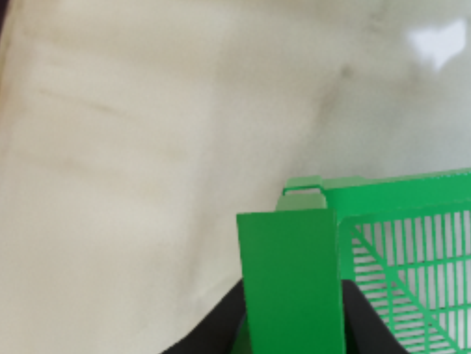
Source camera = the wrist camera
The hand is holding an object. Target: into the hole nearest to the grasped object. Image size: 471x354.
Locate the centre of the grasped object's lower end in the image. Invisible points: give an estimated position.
[304, 210]
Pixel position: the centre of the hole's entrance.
[304, 206]
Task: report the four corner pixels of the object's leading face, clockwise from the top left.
[285, 194], [321, 192], [323, 226], [288, 228]
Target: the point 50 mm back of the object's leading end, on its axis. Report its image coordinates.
[302, 242]
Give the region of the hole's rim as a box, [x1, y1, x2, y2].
[284, 187, 324, 225]
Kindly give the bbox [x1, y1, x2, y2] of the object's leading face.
[285, 192, 323, 228]
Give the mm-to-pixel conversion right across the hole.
2.2
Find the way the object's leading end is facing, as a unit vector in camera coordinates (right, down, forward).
[-0.01, -0.01, 1.00]
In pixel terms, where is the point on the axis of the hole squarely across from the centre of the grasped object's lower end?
[304, 210]
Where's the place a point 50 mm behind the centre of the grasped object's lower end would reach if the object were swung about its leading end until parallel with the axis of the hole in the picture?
[300, 245]
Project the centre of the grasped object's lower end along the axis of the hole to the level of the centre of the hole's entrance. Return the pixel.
[304, 207]
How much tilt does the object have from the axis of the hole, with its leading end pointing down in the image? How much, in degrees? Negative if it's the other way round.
+1
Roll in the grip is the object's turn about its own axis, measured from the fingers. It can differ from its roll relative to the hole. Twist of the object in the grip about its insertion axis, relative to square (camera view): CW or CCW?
CCW
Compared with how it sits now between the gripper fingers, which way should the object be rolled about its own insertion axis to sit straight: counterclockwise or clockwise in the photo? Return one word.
clockwise
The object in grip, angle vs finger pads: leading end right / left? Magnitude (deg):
0 degrees
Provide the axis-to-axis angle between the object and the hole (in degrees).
1 degree
